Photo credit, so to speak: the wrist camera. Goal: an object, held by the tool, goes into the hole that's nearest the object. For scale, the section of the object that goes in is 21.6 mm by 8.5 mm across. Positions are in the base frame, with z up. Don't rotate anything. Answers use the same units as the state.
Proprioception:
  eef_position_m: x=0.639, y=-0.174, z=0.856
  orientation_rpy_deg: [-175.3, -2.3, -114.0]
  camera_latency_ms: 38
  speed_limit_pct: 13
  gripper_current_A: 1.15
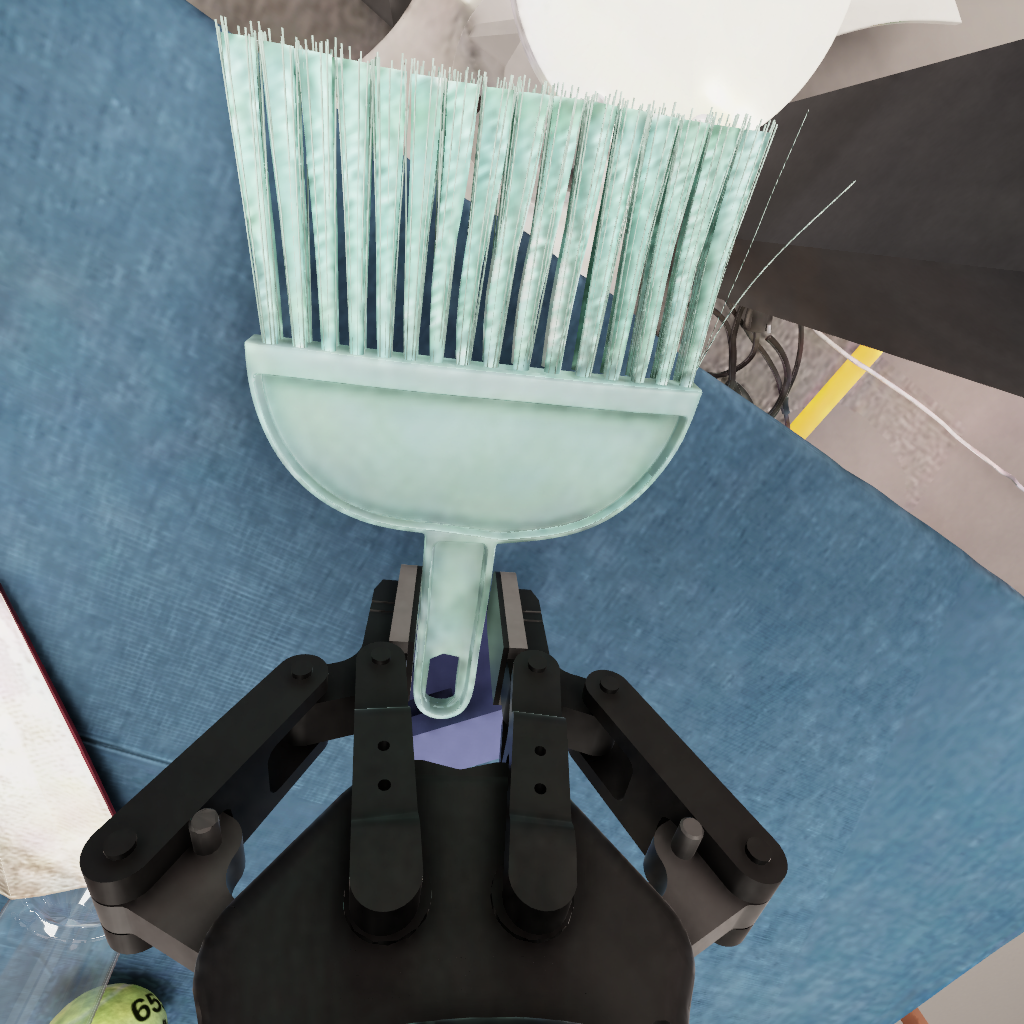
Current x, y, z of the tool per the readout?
x=0.639, y=-0.174, z=0.856
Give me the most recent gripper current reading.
1.15 A
